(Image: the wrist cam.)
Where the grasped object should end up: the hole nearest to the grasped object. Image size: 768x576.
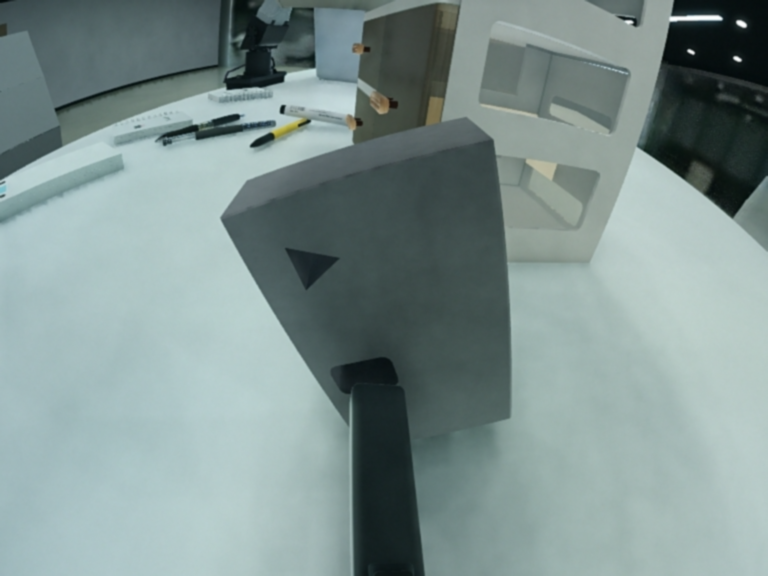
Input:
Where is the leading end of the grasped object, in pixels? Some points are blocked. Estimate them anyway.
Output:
(376, 391)
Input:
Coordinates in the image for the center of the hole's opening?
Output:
(364, 376)
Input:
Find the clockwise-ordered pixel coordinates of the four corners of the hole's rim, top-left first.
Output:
(326, 368), (389, 355), (401, 384), (343, 395)
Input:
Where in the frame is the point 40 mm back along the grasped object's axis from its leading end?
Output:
(385, 549)
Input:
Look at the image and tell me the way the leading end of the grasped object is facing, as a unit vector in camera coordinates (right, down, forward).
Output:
[-0.05, -0.60, 0.80]
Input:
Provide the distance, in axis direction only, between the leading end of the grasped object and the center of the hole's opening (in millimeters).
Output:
3.4 mm
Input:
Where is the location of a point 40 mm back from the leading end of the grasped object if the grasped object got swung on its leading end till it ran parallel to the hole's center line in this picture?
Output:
(383, 550)
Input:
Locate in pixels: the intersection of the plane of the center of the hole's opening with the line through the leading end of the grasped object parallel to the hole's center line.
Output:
(376, 381)
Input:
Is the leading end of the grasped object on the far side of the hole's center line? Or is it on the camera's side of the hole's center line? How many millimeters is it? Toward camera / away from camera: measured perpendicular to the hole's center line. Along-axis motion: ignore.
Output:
Far side, 2.0 mm
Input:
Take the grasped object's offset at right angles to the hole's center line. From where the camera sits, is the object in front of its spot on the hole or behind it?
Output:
behind
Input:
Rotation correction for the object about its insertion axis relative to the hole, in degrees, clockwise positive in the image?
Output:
-23
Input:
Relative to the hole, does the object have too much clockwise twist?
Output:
Yes.
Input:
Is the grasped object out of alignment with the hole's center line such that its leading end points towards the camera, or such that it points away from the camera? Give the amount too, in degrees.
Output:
Away, 1°
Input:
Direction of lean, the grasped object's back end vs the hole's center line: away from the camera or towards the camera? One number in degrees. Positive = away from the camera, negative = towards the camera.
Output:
-1
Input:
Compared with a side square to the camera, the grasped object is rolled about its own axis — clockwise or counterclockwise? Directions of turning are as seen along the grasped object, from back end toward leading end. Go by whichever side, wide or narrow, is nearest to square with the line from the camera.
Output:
Clockwise
